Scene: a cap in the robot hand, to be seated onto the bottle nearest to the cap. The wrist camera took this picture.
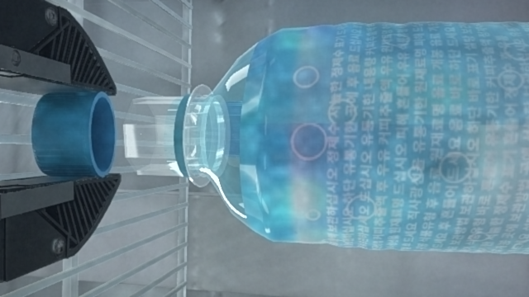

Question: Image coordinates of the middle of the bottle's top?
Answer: (141, 135)
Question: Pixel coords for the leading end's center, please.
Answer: (104, 134)
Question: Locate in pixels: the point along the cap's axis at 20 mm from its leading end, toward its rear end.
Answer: (49, 135)
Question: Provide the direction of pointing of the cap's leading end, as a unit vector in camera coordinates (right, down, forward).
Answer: [1.00, -0.01, 0.03]
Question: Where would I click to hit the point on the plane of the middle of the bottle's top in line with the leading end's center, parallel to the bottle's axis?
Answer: (161, 135)
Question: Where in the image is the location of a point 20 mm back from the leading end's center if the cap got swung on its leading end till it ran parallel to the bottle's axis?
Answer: (55, 133)
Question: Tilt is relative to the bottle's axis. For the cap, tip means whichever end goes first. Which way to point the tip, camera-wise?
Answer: Toward the camera.
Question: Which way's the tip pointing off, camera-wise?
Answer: Away from the camera.
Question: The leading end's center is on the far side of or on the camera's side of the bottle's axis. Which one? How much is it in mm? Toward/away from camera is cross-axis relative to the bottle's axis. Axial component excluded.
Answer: far side, 16.0 mm
